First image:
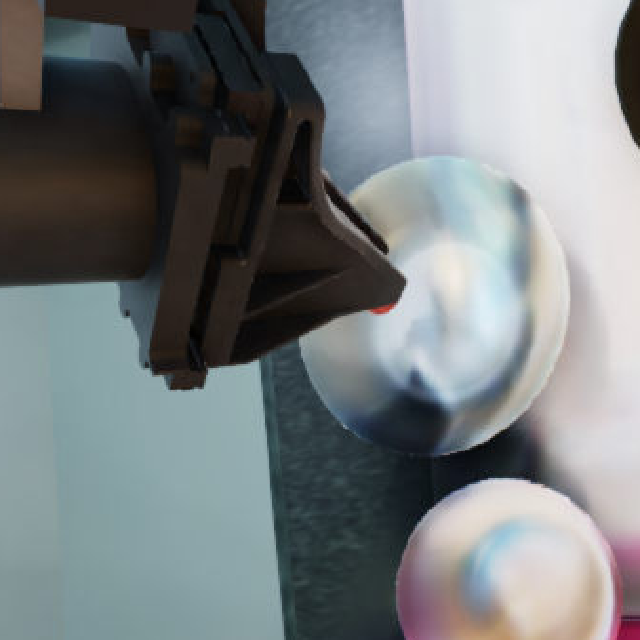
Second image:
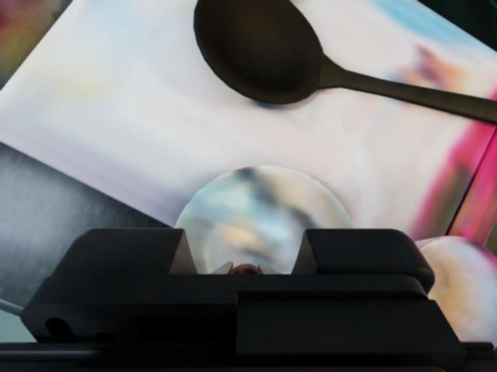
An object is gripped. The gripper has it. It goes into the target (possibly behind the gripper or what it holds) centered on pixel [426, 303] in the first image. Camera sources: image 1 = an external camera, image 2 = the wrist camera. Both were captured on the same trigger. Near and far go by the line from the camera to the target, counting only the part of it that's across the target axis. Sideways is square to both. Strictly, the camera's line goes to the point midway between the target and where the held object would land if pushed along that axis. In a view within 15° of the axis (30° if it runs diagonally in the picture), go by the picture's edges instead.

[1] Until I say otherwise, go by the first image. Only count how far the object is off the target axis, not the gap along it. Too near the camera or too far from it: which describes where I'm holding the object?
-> Too far from it.
